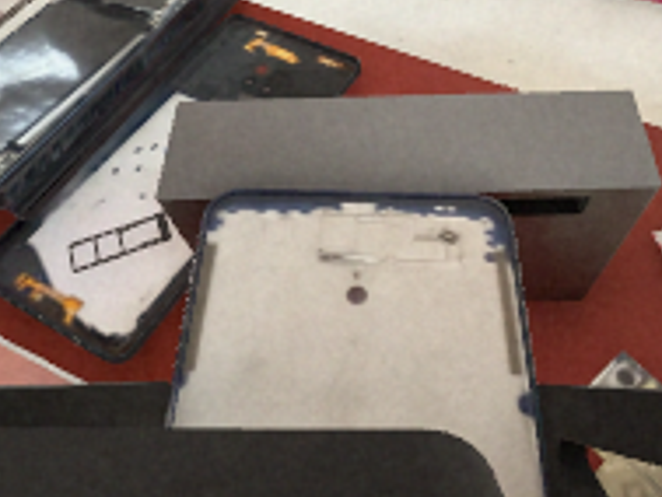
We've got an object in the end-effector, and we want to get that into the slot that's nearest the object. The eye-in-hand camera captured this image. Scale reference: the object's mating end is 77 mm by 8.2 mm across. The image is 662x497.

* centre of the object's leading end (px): [360, 198]
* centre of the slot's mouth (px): [452, 209]
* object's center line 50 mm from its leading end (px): [357, 390]
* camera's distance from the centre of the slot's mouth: 16.4 cm
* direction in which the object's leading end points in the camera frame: [-0.02, -0.86, 0.51]
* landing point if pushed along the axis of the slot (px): [360, 178]
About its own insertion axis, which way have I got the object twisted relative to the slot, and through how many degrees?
Clockwise, through 5 degrees.
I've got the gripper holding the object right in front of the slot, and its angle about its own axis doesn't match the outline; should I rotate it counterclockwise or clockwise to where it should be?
Rotate it 5° counterclockwise.
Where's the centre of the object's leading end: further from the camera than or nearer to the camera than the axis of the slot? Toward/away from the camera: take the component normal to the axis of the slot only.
nearer
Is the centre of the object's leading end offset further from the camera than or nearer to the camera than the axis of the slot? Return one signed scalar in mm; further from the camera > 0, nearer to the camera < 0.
-17.0
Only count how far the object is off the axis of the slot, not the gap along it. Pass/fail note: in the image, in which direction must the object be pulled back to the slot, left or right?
Right
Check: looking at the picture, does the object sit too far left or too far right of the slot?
Too far left
